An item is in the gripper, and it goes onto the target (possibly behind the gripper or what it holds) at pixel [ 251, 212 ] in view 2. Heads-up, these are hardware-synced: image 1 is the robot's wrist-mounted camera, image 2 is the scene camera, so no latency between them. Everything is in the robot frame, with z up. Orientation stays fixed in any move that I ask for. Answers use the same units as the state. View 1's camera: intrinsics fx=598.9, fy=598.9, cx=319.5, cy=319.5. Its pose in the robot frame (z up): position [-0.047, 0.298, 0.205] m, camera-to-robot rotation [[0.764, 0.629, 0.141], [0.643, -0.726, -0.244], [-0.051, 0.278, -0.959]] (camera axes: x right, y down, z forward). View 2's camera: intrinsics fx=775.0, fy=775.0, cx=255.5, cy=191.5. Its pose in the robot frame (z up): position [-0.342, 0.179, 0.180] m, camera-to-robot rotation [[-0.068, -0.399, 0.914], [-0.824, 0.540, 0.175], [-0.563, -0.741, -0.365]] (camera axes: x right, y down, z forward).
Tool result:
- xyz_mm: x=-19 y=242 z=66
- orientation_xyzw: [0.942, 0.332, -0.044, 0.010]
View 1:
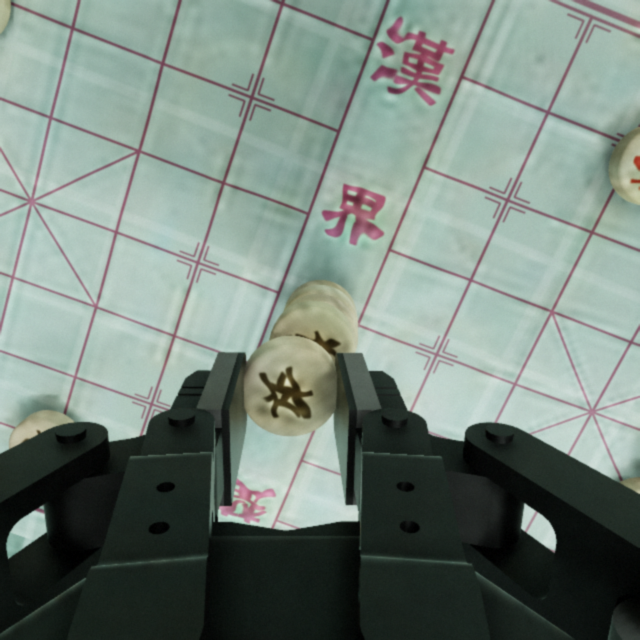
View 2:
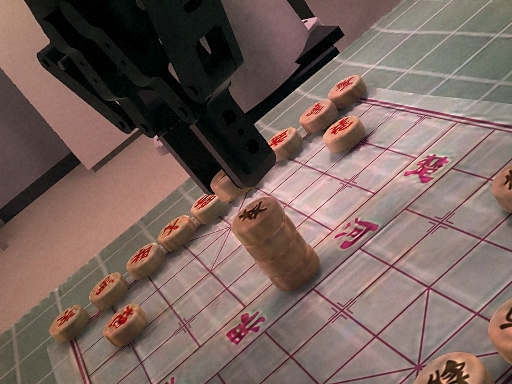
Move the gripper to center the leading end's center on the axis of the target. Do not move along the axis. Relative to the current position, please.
x=1 y=5 z=0
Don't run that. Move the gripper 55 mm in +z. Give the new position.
x=-19 y=242 z=121
